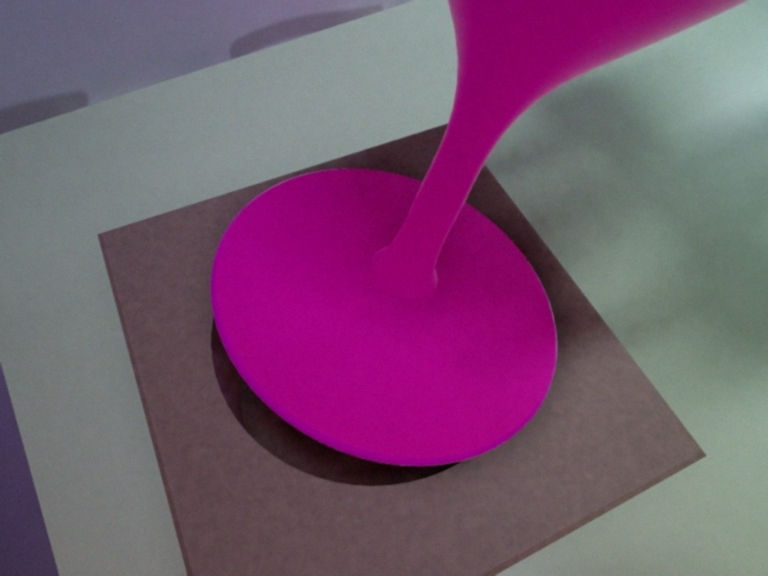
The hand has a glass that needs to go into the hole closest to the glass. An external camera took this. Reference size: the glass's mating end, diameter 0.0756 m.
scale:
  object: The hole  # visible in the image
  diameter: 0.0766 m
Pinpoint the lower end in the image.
(393, 294)
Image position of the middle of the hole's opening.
(373, 321)
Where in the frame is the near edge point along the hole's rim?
(360, 485)
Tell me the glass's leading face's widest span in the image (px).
357 px
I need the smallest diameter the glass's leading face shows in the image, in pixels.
275 px
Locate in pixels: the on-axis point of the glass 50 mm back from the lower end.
(490, 96)
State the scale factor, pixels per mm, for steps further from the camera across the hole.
3.7
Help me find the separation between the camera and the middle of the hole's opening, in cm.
13.5 cm
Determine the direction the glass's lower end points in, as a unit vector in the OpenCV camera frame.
[-0.27, 0.59, 0.76]
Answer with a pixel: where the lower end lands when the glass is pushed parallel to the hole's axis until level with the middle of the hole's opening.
(390, 327)
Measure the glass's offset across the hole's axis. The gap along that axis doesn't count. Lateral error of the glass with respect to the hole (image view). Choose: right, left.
Right
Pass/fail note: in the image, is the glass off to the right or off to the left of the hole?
Off to the right
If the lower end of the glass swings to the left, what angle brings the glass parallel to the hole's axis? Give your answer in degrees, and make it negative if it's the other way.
-14
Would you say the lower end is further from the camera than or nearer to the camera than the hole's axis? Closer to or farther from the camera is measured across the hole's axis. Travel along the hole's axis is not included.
Nearer
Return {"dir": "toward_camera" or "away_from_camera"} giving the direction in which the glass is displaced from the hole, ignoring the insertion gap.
{"dir": "toward_camera"}
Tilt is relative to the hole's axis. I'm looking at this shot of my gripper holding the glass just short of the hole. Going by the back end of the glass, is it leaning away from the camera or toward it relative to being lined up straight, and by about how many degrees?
Away from the camera, 7°
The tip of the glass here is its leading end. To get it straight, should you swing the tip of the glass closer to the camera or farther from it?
farther
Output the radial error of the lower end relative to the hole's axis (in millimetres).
4.6 mm
